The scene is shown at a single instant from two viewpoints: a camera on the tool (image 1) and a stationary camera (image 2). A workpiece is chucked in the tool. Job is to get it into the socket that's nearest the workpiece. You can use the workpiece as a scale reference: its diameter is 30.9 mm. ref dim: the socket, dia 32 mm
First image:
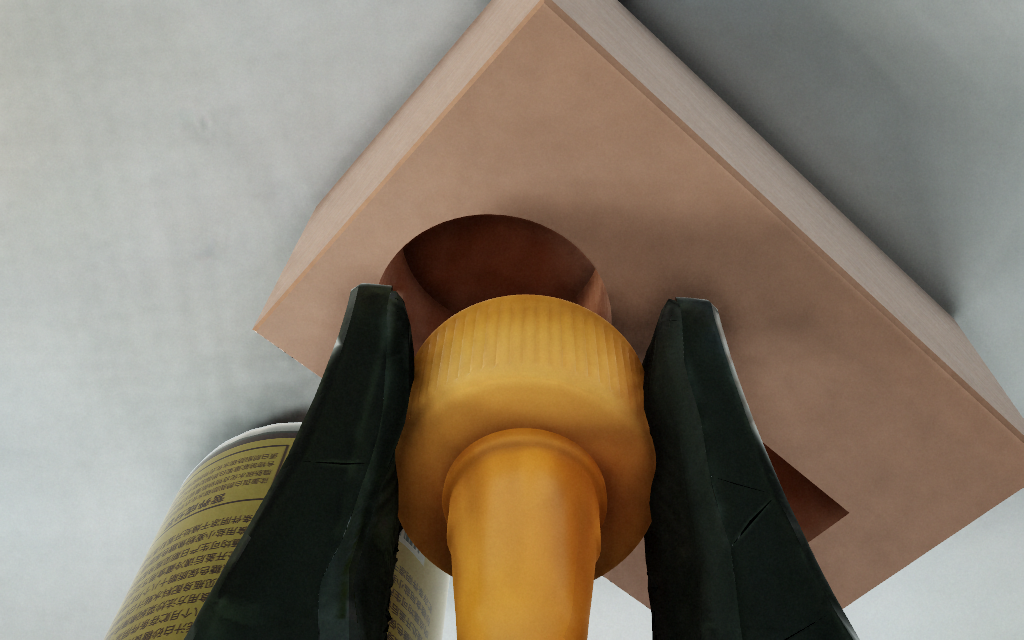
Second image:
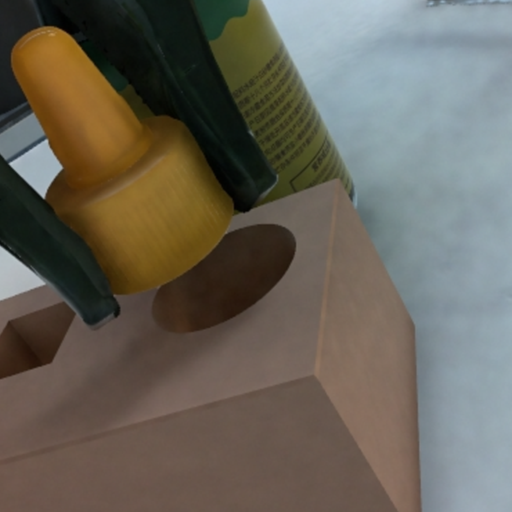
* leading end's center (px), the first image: (526, 403)
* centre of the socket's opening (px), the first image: (492, 324)
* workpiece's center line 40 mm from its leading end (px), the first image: (522, 627)
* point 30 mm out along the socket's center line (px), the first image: (477, 461)
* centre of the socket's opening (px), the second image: (222, 275)
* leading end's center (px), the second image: (163, 240)
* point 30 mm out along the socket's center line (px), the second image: (144, 150)
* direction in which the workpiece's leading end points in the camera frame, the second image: [0.44, 0.76, 0.48]
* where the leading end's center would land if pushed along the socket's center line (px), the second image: (192, 283)
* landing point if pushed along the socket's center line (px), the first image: (528, 356)
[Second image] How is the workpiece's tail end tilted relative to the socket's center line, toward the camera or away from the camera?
toward
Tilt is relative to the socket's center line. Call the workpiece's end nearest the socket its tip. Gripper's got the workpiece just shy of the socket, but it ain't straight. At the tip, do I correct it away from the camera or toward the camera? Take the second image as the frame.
Toward
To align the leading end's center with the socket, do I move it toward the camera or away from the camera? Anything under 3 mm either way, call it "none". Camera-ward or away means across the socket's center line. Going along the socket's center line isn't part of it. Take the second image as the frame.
toward
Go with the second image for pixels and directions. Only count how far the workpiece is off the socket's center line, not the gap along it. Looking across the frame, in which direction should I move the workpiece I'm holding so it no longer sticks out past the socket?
To the right.
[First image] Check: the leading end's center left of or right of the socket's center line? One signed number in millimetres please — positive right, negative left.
5
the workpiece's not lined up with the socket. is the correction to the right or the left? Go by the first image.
to the left
